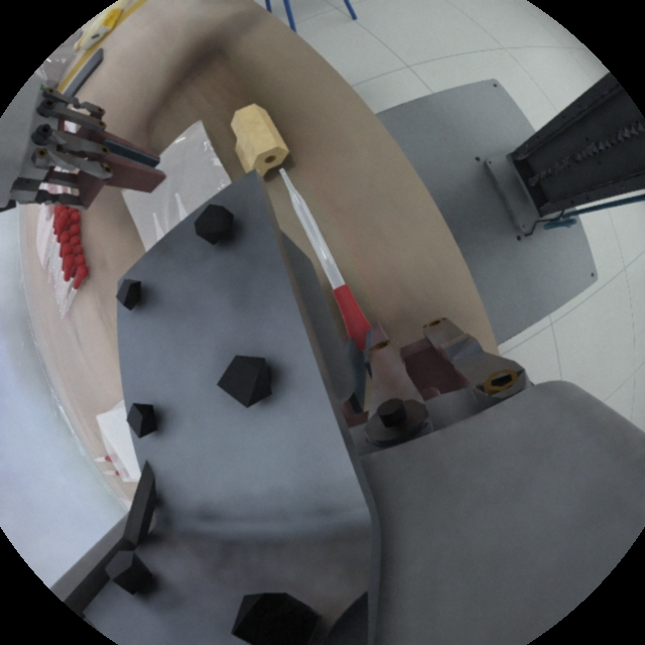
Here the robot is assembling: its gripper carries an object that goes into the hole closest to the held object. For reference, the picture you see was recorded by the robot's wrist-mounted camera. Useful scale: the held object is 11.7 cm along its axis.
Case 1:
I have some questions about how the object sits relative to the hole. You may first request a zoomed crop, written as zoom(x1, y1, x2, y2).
zoom(220, 100, 330, 210)
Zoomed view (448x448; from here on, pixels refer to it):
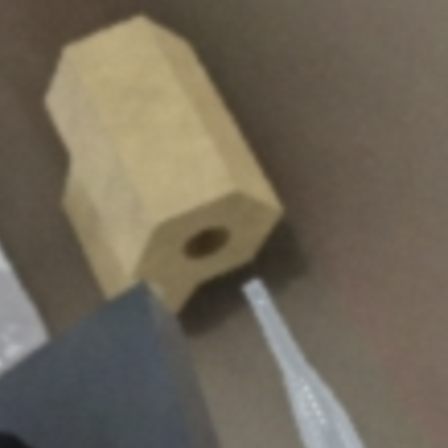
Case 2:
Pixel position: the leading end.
[252, 285]
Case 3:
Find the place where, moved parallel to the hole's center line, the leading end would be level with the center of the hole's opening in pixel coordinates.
[225, 235]
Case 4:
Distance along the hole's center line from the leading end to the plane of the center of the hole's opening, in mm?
10.3 mm
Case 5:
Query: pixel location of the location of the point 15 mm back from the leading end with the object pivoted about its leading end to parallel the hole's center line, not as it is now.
[293, 365]
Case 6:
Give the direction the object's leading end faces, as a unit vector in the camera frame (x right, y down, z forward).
[-0.43, -0.90, -0.11]
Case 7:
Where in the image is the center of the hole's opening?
[206, 243]
